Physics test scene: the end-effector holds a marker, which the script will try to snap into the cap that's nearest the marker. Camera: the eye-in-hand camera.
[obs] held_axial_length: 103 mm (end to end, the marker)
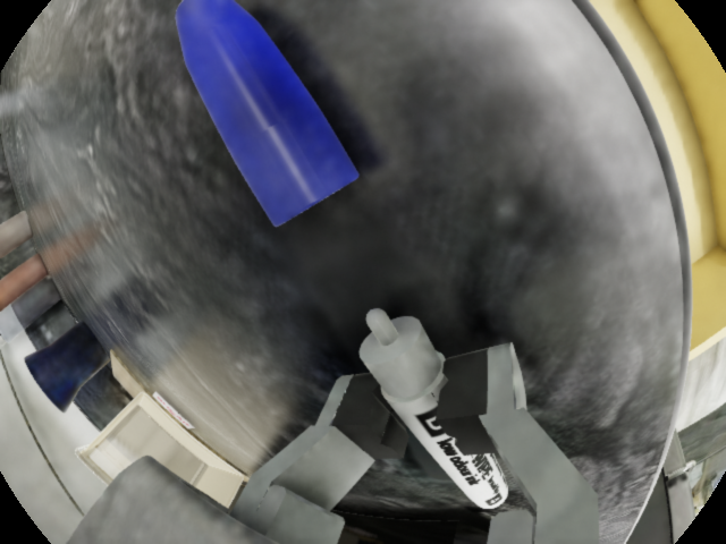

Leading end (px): (371, 310)
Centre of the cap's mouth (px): (317, 201)
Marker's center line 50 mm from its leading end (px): (456, 441)
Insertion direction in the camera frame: [-0.49, -0.81, -0.32]
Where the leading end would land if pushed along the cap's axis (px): (307, 208)
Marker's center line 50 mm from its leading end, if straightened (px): (454, 439)
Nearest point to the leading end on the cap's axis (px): (375, 297)
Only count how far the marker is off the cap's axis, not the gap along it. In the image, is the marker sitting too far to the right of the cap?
No
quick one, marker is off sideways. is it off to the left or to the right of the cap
to the left
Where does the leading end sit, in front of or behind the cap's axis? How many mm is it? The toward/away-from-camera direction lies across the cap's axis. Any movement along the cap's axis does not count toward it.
Hard to tell from this view: somewhere between 16.0 mm in front and 10.0 mm behind. I'd look again from closer, or from another side.
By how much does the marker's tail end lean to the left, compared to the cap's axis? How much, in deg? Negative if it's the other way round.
0
